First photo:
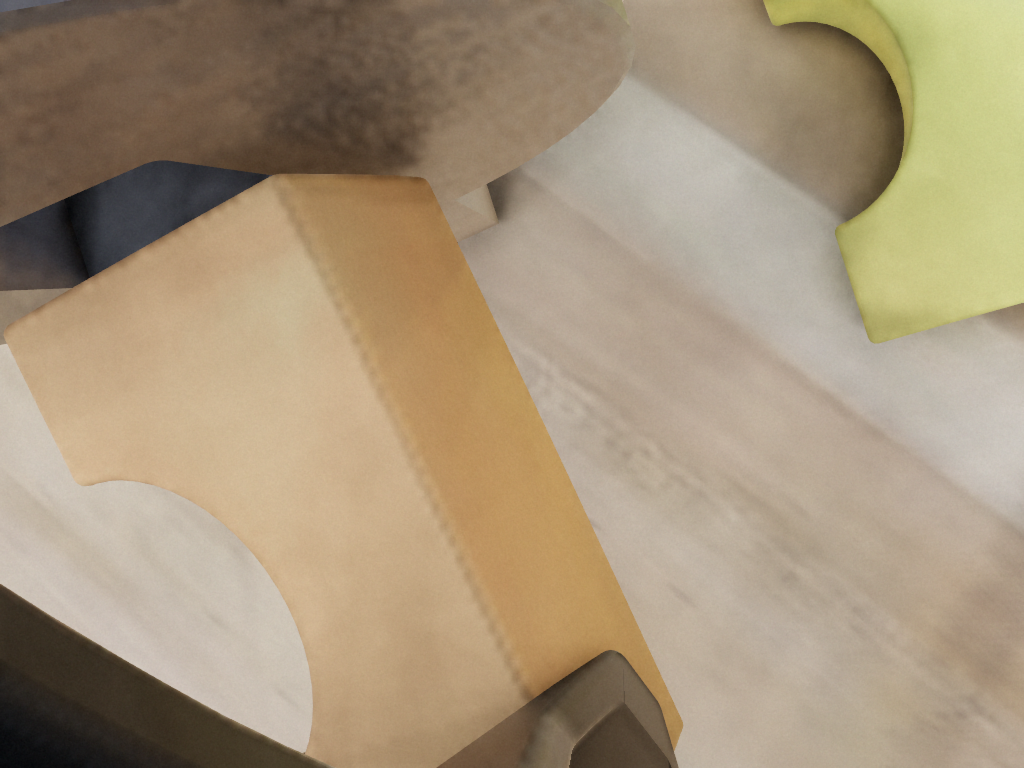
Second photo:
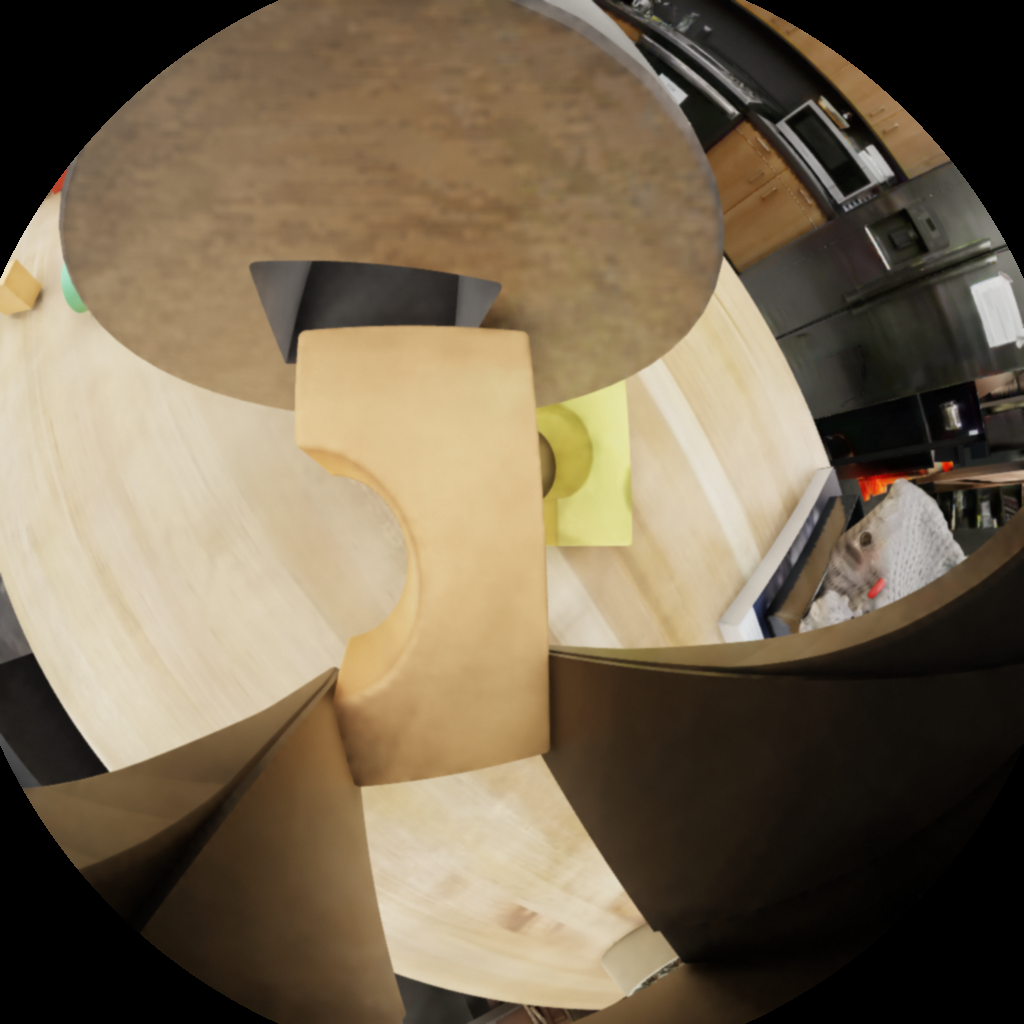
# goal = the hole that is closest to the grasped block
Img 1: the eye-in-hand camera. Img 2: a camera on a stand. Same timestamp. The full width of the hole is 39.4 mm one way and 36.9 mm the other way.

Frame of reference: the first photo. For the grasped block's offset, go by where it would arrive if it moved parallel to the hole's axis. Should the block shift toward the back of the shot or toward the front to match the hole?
Toward the front

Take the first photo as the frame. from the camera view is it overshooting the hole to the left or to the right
to the right

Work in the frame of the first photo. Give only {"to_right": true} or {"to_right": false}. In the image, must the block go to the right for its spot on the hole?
{"to_right": false}

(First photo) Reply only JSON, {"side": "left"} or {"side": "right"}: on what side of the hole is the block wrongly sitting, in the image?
{"side": "right"}

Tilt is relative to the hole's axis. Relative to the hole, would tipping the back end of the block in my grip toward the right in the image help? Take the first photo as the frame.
No
